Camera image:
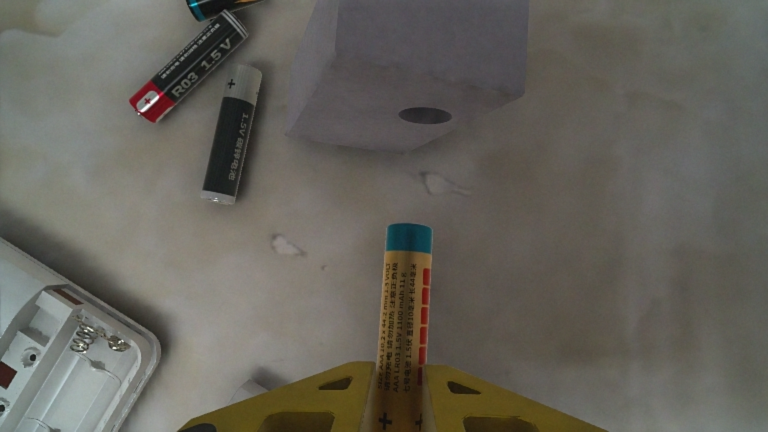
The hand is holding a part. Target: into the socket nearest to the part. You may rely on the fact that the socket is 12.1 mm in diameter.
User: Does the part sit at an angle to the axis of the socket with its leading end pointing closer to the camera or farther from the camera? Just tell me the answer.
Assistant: Farther

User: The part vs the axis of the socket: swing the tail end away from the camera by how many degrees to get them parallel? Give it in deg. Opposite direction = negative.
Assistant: +6

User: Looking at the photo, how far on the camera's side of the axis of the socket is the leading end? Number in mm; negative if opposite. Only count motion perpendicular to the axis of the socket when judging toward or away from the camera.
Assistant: +1.9

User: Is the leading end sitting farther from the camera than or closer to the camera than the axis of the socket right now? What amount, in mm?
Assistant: 1.9 mm closer

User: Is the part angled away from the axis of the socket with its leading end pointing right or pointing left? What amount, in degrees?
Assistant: 1° left

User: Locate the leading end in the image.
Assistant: [409, 225]

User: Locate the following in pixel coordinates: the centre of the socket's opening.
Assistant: [425, 116]

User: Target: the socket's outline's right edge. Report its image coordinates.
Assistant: [452, 117]

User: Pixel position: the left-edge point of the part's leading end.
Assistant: [386, 223]

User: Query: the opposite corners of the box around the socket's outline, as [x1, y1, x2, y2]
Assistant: [398, 107, 452, 124]

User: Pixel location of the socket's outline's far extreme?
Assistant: [424, 124]

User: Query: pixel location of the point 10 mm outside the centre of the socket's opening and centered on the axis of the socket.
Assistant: [422, 159]

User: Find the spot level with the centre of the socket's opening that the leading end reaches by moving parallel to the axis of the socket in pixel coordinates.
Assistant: [417, 113]

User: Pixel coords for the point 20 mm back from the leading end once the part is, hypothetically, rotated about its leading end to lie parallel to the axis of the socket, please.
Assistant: [403, 318]
